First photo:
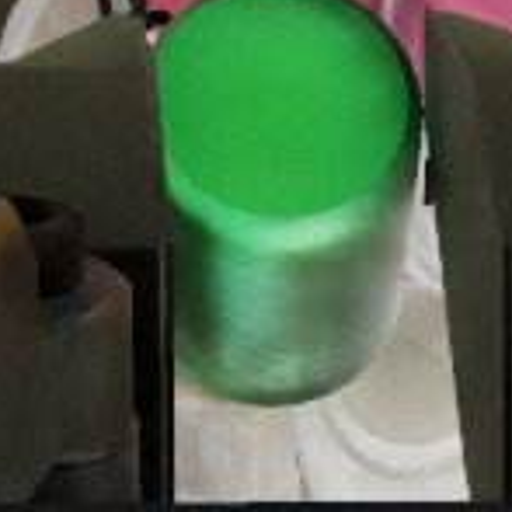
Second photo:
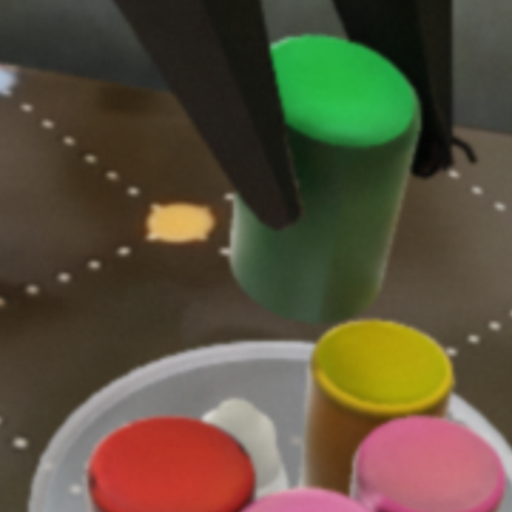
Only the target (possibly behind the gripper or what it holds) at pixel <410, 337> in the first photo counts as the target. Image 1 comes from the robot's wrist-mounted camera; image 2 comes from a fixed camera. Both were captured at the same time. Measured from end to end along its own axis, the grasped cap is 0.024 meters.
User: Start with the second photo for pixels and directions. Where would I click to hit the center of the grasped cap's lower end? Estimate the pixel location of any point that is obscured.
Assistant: (307, 265)
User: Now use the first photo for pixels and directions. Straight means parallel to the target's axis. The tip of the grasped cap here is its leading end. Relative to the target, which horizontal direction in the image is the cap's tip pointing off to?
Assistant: Left
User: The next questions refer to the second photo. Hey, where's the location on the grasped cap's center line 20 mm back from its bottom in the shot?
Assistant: (332, 119)
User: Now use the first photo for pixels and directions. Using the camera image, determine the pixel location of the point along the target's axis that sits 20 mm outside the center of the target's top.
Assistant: (414, 262)
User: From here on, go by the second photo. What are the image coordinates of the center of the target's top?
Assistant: (236, 408)
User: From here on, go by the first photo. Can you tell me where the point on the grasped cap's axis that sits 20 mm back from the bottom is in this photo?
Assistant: (277, 126)
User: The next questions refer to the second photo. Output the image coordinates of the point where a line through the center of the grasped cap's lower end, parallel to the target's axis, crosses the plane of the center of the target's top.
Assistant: (300, 382)
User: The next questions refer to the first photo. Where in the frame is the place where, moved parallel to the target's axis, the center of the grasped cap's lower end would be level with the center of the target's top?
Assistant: (272, 338)
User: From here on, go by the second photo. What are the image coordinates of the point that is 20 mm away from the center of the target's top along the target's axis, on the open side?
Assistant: (237, 263)
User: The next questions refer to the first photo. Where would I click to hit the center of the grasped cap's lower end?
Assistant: (267, 276)
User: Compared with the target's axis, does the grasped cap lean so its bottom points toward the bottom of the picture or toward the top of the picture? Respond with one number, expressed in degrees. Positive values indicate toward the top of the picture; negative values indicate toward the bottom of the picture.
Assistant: -11.1
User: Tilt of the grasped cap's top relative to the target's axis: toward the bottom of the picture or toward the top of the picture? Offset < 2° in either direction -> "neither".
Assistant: Up
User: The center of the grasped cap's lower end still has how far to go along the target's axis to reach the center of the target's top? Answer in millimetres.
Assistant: 16.9 mm
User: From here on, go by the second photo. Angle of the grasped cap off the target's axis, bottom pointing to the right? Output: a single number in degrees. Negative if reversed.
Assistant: -4.1
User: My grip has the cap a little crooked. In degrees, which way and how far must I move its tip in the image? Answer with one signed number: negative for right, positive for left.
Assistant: -4.1°
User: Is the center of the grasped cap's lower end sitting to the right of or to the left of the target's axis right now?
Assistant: Right
